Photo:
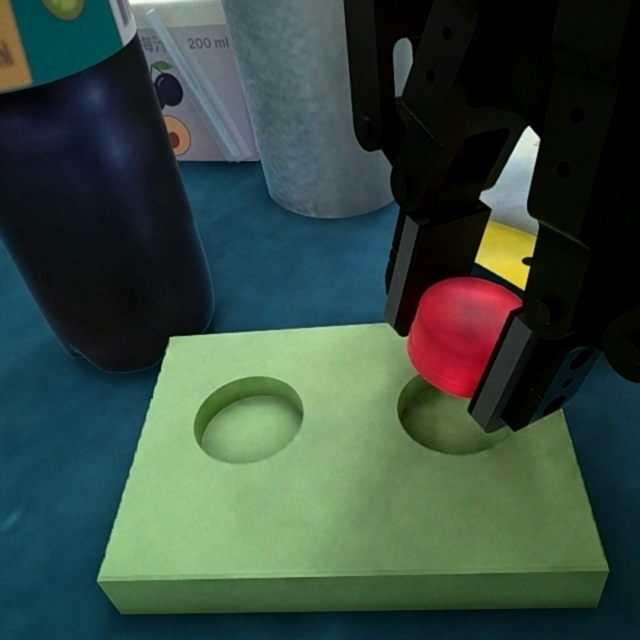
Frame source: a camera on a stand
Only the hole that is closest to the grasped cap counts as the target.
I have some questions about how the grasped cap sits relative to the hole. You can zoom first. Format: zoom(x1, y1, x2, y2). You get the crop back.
zoom(350, 250, 610, 510)
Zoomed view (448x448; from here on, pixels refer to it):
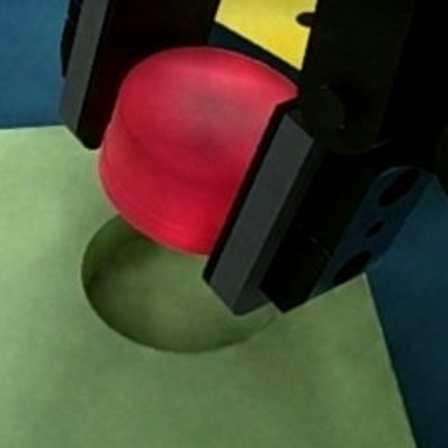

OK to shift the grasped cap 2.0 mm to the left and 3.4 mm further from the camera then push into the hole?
Not yet. That move goes the wrong way. Swing the grasped cap's upper end 14° to the left, pivoting on its bottom. Shift the grasped cap 2.0 mm to the left and 3.4 mm nearer to the camera. Then push it straight in.
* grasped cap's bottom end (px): (195, 179)
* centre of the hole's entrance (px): (181, 270)
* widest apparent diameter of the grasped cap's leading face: 204 px
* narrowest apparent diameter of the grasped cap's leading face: 137 px
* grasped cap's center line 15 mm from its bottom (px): (222, 109)
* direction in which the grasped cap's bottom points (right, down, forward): [-0.11, 0.72, 0.69]
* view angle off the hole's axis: 40°
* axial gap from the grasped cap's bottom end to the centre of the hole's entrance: 17.6 mm
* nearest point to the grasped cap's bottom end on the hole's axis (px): (182, 195)
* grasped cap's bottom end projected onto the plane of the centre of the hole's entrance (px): (194, 255)
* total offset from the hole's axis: 4.0 mm
